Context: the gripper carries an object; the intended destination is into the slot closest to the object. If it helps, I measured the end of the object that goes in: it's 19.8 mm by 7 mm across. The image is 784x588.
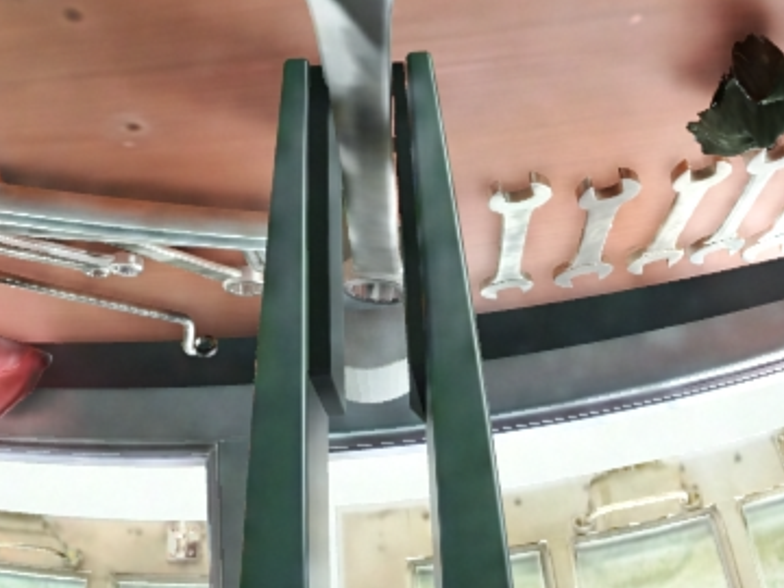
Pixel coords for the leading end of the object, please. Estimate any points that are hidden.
(379, 293)
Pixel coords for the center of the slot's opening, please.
(364, 291)
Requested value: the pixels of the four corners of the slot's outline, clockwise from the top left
(320, 277), (404, 269), (409, 304), (323, 313)
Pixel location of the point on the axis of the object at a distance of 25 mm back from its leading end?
(375, 258)
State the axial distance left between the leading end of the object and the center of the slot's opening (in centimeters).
0.45
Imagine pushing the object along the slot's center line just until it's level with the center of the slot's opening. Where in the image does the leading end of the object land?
(379, 298)
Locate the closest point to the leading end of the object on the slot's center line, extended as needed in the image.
(363, 285)
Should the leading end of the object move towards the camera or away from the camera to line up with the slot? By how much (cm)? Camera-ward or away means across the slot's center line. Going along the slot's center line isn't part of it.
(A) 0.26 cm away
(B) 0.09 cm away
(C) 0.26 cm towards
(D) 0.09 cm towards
A
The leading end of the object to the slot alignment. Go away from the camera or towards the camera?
Away
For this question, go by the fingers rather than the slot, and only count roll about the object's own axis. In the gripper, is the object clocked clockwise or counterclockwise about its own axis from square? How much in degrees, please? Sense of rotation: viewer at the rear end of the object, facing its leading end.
9° clockwise
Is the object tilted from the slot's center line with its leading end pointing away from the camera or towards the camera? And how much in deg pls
1° towards
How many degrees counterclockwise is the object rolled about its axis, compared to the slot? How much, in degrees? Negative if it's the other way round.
-12
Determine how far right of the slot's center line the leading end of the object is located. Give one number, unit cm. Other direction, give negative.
0.40
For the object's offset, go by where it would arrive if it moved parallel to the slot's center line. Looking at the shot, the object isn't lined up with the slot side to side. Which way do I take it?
Left
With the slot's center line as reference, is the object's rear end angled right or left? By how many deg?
0°
